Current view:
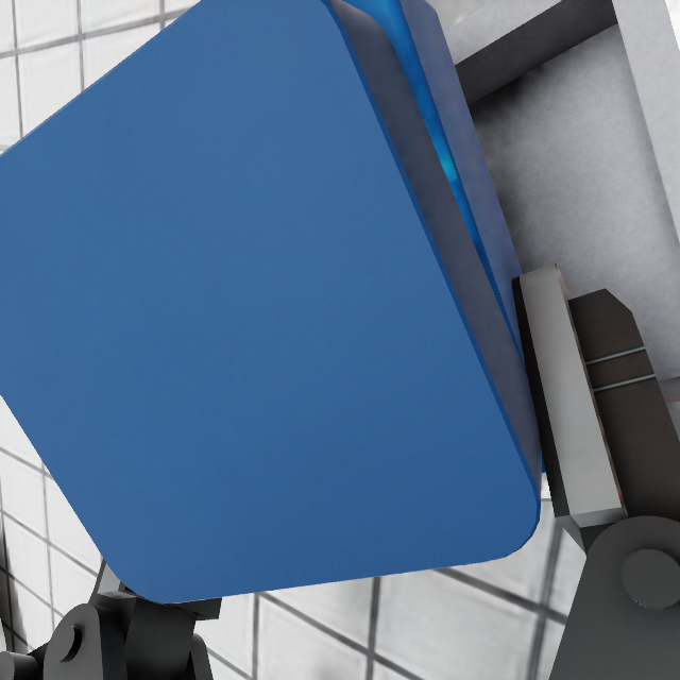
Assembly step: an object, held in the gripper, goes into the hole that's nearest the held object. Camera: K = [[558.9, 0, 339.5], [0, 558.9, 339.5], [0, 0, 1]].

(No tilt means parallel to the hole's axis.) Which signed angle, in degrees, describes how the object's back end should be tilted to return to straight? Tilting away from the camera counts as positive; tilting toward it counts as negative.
+14°

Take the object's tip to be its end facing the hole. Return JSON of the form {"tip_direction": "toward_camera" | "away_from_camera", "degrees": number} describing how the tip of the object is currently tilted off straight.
{"tip_direction": "away_from_camera", "degrees": 14}

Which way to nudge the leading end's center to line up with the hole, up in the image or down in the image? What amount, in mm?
0.1 mm up

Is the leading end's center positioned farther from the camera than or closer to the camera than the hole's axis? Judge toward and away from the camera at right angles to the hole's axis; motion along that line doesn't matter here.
Farther

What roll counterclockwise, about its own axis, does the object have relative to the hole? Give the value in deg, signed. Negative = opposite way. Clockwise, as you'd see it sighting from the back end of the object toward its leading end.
-1

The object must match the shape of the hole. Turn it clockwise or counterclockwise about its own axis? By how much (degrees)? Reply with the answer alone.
1° counterclockwise

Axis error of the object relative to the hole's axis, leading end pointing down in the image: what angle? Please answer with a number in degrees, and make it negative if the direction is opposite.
-13
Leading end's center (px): [333, 271]
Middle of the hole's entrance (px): [464, 260]
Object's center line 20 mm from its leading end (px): [292, 302]
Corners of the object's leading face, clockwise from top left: [132, 167], [434, 1], [561, 388], [268, 450]
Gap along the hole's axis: 15.5 mm
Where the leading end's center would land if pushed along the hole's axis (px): [375, 268]
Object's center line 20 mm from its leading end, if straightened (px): [263, 277]
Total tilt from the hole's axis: 19°
